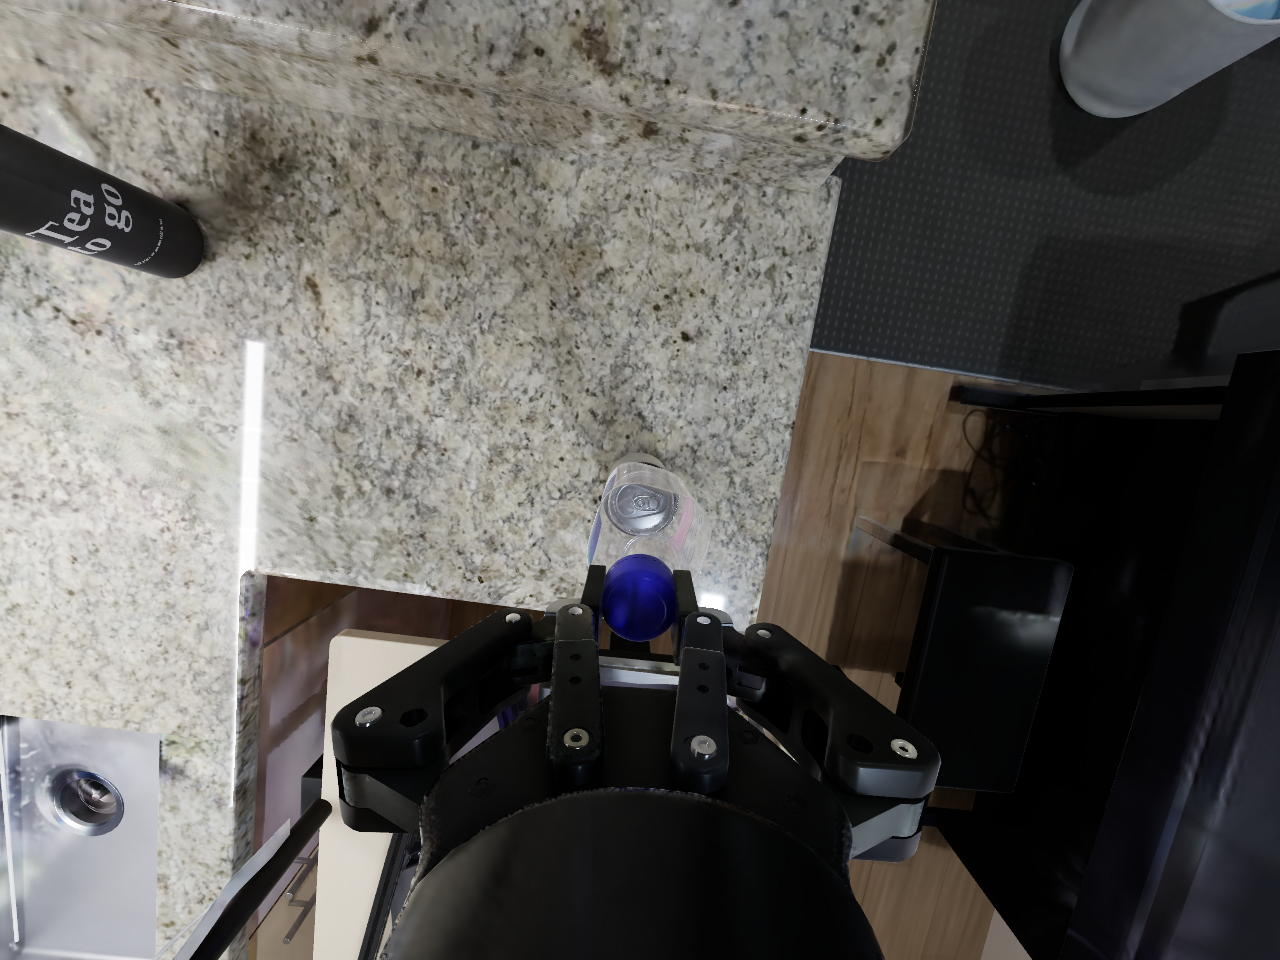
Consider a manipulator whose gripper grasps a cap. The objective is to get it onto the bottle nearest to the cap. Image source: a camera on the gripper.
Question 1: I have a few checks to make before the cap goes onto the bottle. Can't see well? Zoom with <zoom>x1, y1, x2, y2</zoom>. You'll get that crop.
<zoom>560, 540, 700, 680</zoom>
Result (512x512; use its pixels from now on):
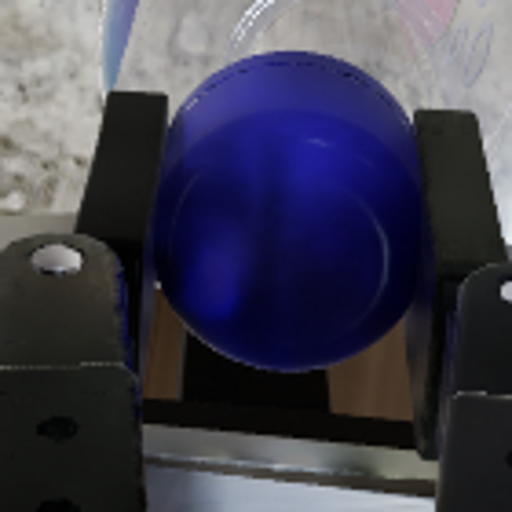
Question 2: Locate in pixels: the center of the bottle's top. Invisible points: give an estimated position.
(347, 143)
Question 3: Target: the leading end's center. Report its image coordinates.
(291, 174)
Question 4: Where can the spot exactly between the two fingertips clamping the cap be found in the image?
(291, 178)
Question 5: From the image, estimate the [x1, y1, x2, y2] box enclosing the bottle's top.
[242, 43, 451, 243]
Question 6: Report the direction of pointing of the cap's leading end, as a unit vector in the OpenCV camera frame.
[0.01, -0.20, 0.98]
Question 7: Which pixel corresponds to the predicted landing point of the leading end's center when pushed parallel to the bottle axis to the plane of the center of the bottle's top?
(289, 143)
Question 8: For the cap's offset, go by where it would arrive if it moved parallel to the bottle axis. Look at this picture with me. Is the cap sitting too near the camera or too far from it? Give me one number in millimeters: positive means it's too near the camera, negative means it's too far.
+0.8 mm
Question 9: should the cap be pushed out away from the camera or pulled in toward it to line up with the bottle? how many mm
pushed out away from the camera, 0.8 mm
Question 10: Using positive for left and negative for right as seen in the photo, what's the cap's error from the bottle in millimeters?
+7.0 mm
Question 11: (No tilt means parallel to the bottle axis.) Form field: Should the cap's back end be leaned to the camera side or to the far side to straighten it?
The back end should be leaned 3° to the camera side.
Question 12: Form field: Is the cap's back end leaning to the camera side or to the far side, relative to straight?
The back end leans 3° to the far side.
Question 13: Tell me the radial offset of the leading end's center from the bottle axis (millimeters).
7.1 mm
